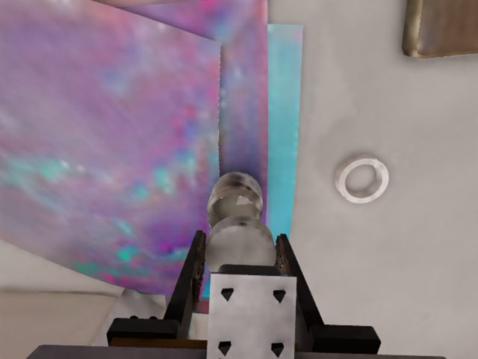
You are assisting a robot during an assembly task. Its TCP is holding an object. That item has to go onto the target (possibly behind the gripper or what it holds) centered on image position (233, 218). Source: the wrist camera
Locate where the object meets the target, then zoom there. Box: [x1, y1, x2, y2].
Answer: [170, 170, 320, 320]
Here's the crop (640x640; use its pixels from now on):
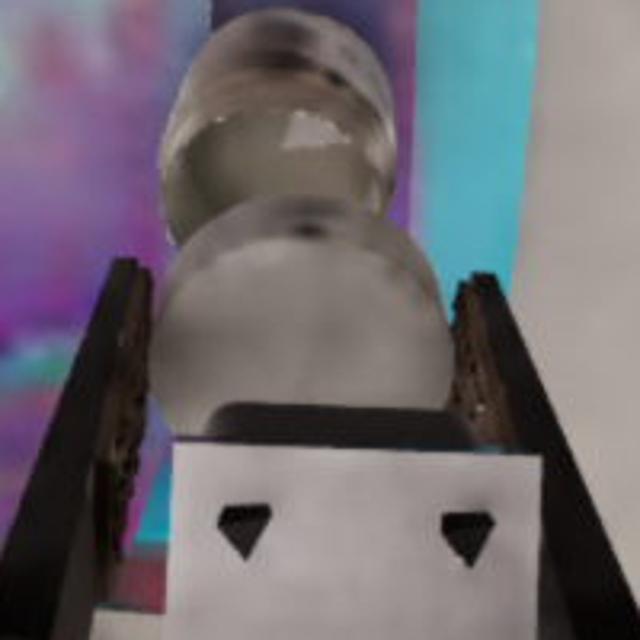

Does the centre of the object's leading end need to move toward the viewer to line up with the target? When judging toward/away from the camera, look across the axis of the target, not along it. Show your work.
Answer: Leading end at [299, 317], target at [272, 207]
Gap along the axis ≈ 30.9 mm
Pushed straight on, it lands at [307, 225]
Its miss has a component of 14.4 px away from the viewer
Scale that way ≈ 4.36 px/mm
Offset = 14.4 / 4.36 = 3.3 mm
=> yes

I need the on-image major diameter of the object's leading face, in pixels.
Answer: 285 px

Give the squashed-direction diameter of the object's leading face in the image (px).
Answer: 241 px

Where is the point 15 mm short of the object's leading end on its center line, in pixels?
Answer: [301, 370]

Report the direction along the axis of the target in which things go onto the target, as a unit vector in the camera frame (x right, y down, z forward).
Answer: [0.05, -0.36, 0.93]

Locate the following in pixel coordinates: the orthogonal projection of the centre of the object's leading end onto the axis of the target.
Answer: [259, 296]

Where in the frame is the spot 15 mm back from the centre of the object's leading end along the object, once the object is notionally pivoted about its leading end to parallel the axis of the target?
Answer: [295, 372]
